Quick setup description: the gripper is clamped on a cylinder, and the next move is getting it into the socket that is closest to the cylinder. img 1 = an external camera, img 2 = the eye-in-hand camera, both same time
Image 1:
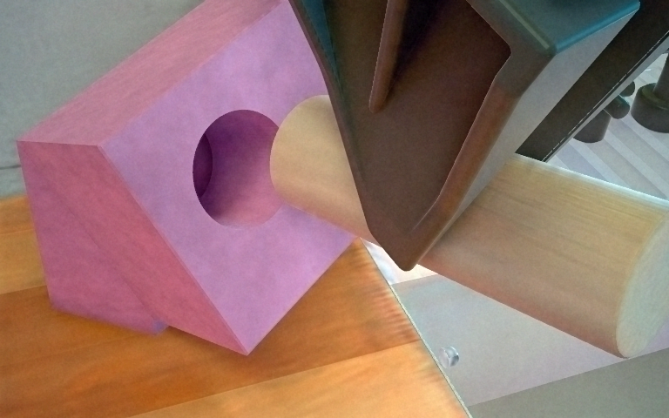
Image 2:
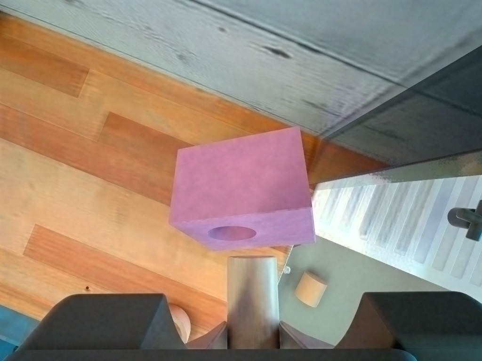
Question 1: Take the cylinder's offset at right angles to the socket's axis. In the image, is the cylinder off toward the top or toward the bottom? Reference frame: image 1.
Top
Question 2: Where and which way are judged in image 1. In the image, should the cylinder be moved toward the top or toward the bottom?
Bottom
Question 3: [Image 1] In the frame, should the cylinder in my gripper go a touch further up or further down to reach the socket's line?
down
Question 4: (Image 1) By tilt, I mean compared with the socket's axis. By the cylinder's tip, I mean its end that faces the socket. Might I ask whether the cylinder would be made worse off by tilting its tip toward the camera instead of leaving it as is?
Yes
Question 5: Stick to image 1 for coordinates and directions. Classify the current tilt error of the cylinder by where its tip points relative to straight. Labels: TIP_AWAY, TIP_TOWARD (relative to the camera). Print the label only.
TIP_TOWARD
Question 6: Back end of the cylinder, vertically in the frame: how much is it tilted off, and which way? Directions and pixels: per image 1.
13.0°, down
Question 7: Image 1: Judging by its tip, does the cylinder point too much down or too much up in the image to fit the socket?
up
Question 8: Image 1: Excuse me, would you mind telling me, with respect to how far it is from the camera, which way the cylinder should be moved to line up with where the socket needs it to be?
Nearer the camera
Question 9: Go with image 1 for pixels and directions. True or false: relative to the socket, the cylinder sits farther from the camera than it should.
True
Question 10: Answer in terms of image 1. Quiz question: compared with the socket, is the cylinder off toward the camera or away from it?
Away from it
